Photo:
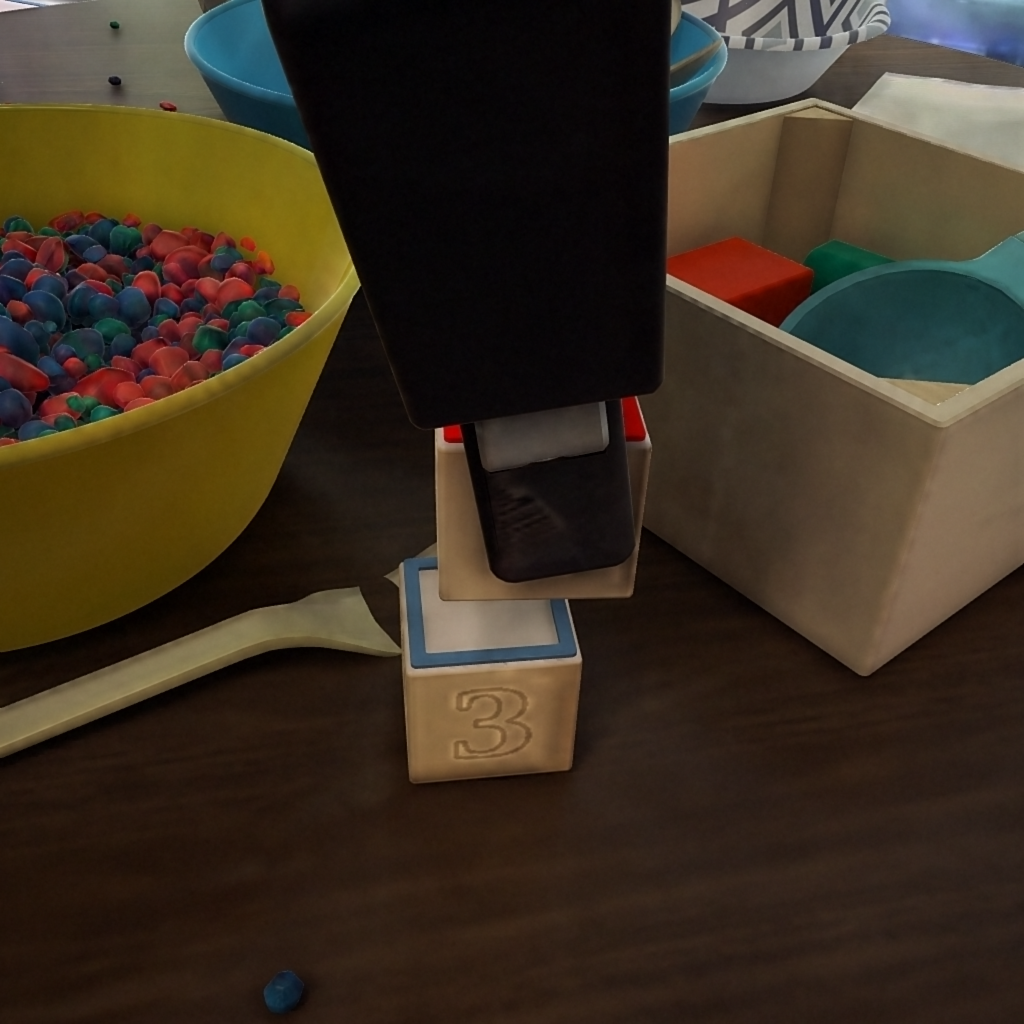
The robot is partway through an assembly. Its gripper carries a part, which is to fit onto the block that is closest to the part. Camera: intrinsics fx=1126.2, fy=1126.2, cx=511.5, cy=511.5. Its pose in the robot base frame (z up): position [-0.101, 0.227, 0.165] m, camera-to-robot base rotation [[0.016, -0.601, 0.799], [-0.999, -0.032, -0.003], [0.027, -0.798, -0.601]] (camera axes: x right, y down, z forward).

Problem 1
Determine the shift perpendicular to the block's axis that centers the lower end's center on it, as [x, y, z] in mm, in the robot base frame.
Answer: [4.5, 6.8, 0.0]

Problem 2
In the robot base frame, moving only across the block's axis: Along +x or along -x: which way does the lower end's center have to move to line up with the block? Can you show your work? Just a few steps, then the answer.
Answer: Move right ≈ -6.9 mm, along [0.00, -1.00, 0.00]
Move farther from the camera ≈ 4.5 mm, along [1.00, 0.00, 0.00]
x: -6.9 × 0.0 + 4.5 × 1.0 = 4.5 mm
Answer: +x

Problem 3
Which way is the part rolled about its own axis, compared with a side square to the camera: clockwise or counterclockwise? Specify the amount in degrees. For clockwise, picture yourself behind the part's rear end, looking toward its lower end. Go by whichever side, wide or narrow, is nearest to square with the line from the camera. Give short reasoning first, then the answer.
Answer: Across its lower end, its midline runs from x=437, y=543 to x=618, y=539
Square to the camera, that would run from x=437, y=536 to x=619, y=546
So it's rolled about 7° counterclockwise
Answer: Counterclockwise, 7 degrees

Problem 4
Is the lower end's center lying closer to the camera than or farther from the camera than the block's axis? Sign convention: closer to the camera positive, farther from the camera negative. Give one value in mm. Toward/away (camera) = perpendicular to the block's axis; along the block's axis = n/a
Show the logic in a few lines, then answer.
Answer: Lower end at x=528, y=541, block at x=486, y=603
Gap along the axis ≈ 18.0 mm
Pushed straight on, it lands at x=524, y=622
Its miss has a component of 17.3 px closer to the camera
Scale that way ≈ 3.81 px/mm
Offset = 17.3 / 3.81 = 4.5 mm
Answer: +4.5

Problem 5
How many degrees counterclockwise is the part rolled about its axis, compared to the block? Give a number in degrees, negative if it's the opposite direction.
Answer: -3

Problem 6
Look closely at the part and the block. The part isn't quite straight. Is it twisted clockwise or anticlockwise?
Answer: clockwise

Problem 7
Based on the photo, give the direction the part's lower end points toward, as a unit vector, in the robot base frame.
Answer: [0.00, 0.00, -1.00]

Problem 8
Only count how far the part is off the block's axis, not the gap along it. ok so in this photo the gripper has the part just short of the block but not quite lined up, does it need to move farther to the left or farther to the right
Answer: farther to the left

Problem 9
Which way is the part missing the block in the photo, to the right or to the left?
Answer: It's missing it to the right.

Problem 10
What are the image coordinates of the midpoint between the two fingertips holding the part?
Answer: x=547, y=497

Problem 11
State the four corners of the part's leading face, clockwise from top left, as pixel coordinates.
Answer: x=435, y=489, x=606, y=486, x=633, y=600, x=438, y=605

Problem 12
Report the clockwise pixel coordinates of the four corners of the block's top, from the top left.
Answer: x=401, y=557, x=553, y=548, x=579, y=653, x=410, y=665

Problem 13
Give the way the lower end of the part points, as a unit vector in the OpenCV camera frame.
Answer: [-0.03, 0.80, 0.60]

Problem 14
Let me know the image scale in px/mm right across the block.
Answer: 5.6

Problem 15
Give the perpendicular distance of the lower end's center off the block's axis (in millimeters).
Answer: 8.2 mm
